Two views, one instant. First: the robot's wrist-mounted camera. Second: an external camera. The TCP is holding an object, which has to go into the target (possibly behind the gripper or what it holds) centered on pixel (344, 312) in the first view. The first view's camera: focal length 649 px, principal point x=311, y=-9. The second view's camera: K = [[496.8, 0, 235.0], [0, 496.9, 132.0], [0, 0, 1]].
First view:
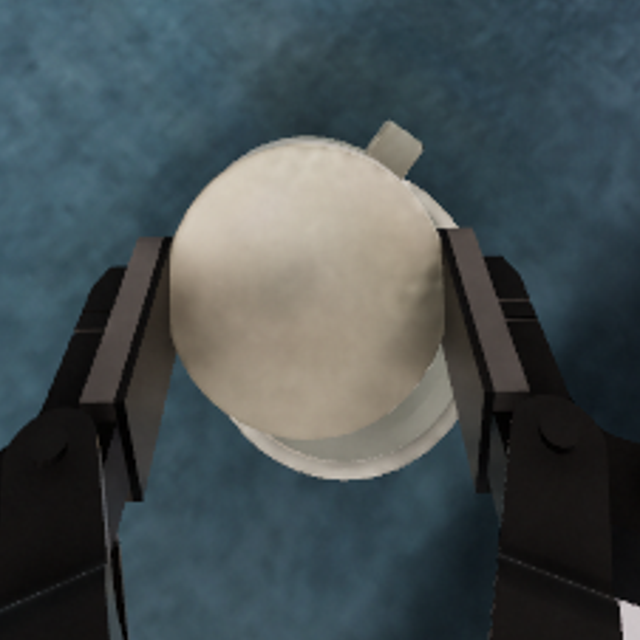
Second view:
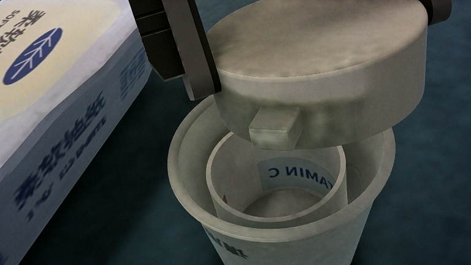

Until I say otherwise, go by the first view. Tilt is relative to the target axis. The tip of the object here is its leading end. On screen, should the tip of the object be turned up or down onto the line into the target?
down

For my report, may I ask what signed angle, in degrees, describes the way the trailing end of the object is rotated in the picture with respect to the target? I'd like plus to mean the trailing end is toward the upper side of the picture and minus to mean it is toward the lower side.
-12°

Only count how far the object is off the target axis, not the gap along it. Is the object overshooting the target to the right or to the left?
left

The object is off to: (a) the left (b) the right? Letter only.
a

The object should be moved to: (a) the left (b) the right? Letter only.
b

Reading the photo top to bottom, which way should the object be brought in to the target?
Toward the bottom

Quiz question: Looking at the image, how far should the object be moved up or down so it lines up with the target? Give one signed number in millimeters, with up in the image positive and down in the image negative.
-15.2 mm
